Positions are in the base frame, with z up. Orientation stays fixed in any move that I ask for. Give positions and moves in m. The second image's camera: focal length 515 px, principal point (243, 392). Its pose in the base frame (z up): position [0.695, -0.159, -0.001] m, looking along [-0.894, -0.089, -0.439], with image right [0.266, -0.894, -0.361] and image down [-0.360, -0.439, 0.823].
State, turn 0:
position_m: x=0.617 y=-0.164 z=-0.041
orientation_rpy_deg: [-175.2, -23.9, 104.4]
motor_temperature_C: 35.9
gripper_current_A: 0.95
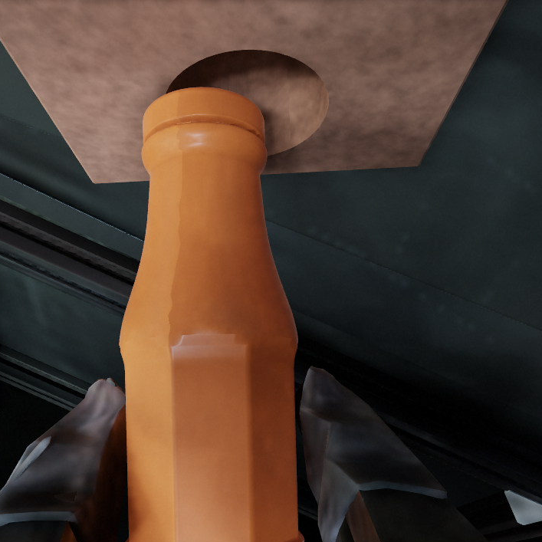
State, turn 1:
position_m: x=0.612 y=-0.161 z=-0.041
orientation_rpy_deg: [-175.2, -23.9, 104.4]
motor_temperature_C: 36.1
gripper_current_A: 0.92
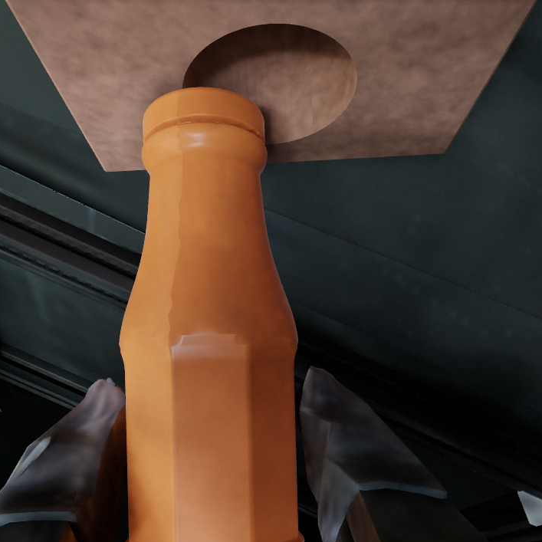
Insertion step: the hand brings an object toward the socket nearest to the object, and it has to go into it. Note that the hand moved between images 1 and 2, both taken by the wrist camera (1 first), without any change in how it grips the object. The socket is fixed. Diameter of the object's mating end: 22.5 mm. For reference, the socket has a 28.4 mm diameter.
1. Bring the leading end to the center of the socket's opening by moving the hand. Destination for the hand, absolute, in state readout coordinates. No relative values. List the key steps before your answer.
Now at x=0.612 y=-0.161 z=-0.041
Move by x=0.005 y=-0.008 z=-0.007
x: 0.612 + 0.005 = 0.617
y: -0.161 - 0.008 = -0.169
z: -0.041 - 0.007 = -0.048
=> x=0.617 y=-0.169 z=-0.048
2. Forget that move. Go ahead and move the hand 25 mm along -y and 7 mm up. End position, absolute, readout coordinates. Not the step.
x=0.612 y=-0.186 z=-0.034
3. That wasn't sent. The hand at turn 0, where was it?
x=0.617 y=-0.164 z=-0.041
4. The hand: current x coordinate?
0.612 m
